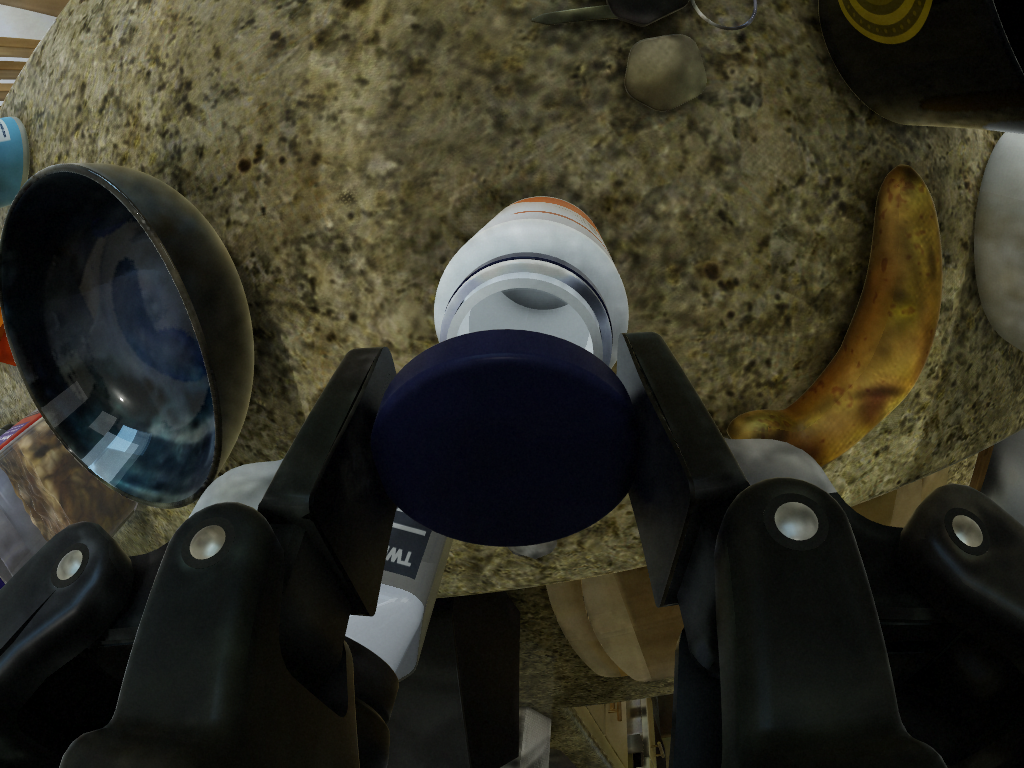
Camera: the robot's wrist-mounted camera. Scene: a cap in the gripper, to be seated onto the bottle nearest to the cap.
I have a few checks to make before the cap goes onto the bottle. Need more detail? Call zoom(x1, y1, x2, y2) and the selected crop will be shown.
zoom(290, 170, 700, 580)
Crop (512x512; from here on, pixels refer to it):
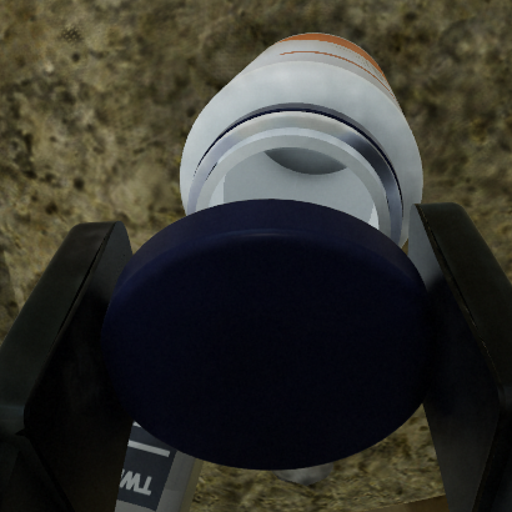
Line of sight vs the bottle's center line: 24.3 degrees
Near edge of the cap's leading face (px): (300, 199)

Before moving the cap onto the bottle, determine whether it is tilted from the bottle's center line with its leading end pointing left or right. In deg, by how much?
Left, 7.4 degrees

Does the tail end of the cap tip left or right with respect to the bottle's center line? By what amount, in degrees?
Right, 7.4 degrees
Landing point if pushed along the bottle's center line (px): (291, 231)
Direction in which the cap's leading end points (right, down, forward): [-0.01, -0.60, 0.80]
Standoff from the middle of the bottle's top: 31.6 mm
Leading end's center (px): (270, 338)
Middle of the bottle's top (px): (291, 231)

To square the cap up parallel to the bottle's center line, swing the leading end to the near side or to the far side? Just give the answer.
Far side

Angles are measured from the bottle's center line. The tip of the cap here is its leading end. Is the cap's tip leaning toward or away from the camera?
It's leaning toward the camera.
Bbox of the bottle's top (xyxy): [194, 135, 390, 315]
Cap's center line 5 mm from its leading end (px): (270, 369)
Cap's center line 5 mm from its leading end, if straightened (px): (265, 363)
